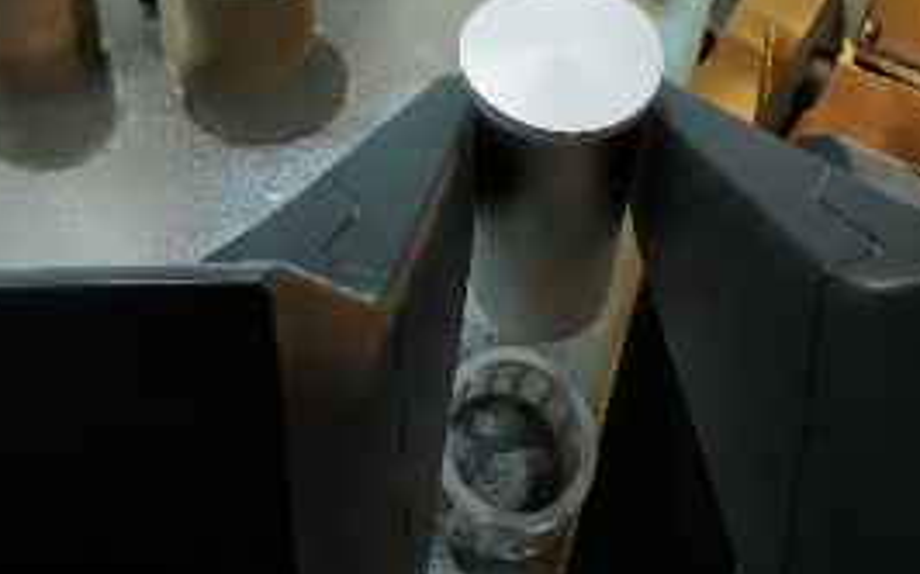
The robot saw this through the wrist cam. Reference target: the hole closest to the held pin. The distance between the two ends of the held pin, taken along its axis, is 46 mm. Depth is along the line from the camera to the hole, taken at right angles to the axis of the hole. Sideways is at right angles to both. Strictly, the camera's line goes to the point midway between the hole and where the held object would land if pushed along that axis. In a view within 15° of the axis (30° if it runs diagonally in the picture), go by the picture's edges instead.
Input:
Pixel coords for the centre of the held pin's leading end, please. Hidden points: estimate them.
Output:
[540, 273]
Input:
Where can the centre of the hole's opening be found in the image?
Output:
[515, 431]
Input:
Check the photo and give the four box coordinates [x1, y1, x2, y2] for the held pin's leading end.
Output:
[470, 211, 611, 344]
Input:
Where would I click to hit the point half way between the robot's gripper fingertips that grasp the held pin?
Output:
[535, 113]
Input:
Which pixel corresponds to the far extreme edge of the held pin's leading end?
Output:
[566, 217]
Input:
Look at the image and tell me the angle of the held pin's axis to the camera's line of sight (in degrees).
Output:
29 deg
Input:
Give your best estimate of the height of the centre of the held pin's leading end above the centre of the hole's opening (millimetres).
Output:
22.6 mm
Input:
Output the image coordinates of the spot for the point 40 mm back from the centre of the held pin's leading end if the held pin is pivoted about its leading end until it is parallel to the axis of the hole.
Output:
[617, 89]
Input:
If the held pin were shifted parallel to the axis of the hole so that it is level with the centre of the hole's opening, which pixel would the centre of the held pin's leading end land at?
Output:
[509, 347]
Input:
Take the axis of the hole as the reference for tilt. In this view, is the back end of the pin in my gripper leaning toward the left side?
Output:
Yes
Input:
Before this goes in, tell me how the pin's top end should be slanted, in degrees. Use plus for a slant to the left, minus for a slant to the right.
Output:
-9°
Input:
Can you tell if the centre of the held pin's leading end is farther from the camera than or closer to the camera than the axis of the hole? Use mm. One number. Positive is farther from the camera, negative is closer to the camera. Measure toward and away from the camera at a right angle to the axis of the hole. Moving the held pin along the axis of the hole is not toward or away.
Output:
10.5
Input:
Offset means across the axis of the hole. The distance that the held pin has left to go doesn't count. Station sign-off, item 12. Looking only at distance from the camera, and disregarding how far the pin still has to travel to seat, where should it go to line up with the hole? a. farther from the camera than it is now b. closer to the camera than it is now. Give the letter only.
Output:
b
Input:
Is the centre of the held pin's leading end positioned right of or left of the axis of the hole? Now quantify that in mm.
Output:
Left, 5.8 mm
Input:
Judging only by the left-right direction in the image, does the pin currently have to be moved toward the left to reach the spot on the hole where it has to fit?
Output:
No
